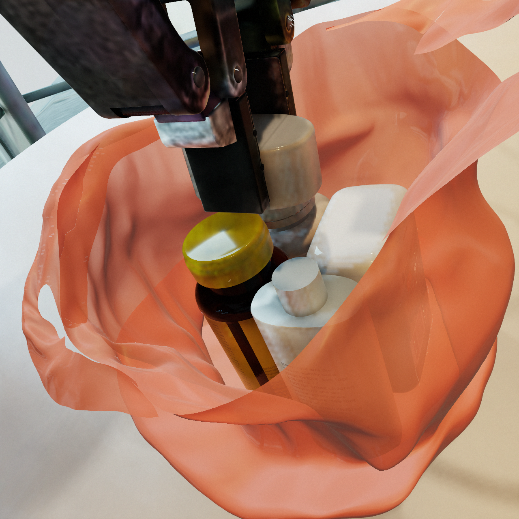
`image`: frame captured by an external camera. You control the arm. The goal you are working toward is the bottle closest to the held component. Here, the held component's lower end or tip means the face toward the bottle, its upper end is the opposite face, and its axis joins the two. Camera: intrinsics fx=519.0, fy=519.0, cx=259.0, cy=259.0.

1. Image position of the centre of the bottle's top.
(294, 273)
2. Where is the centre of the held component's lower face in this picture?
(257, 186)
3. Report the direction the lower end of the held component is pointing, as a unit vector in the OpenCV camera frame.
[0.20, 0.76, 0.62]
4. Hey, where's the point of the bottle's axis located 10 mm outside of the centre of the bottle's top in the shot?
(287, 253)
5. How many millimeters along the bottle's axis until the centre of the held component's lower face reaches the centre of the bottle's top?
34.3 mm
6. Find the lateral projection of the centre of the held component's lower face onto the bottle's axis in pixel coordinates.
(265, 198)
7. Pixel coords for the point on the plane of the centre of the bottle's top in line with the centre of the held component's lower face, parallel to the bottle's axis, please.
(285, 259)
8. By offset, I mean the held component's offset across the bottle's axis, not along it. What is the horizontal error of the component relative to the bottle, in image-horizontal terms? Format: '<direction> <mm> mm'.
left 1.2 mm
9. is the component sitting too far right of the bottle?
no
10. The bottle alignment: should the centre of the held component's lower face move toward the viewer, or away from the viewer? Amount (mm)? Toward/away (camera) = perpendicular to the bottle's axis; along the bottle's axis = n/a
toward, 9.9 mm
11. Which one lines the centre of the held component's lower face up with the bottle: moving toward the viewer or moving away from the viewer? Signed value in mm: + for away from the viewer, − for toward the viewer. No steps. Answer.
-9.9
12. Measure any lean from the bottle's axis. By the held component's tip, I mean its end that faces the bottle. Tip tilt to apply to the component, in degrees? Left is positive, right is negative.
-7°
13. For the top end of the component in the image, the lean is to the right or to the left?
right
